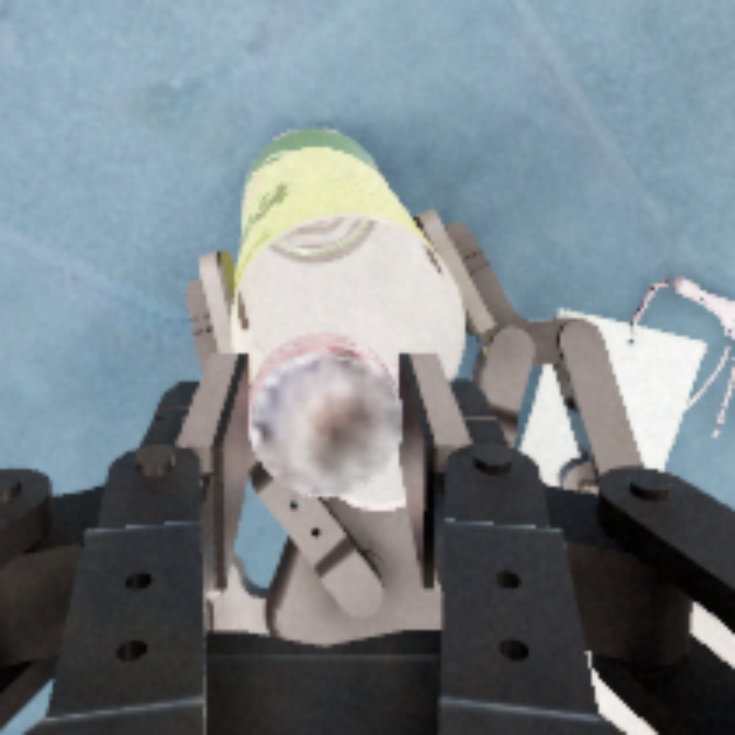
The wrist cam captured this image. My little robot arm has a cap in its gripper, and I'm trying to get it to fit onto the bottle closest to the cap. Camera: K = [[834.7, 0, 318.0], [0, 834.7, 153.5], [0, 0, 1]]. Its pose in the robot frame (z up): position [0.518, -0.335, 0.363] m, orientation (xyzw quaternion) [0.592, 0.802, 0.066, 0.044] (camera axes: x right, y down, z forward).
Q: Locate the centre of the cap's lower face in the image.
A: [323, 406]
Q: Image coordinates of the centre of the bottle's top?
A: [380, 453]
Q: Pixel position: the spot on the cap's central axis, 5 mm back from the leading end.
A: [323, 416]
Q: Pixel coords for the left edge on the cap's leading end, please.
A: [248, 413]
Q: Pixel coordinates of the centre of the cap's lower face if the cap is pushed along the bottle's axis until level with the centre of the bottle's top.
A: [323, 391]
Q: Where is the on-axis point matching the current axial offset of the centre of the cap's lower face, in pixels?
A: [382, 470]
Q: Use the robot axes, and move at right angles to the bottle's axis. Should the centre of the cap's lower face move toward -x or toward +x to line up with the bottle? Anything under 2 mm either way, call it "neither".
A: +x
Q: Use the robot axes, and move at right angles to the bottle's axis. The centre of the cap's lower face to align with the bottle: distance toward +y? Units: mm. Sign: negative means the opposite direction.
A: 15
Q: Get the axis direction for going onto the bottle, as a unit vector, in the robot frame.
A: [0.00, 0.00, -1.00]
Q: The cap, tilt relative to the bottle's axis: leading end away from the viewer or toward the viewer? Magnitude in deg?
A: Away, 5°
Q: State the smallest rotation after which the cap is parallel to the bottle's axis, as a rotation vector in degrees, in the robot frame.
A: [-2, 4, 0]
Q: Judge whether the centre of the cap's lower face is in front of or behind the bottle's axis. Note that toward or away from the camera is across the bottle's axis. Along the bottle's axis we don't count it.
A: In front
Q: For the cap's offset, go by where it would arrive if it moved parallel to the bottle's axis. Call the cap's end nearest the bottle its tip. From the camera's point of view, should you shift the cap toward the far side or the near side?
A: The far side
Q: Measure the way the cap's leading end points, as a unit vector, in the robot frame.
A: [0.07, 0.04, -1.00]
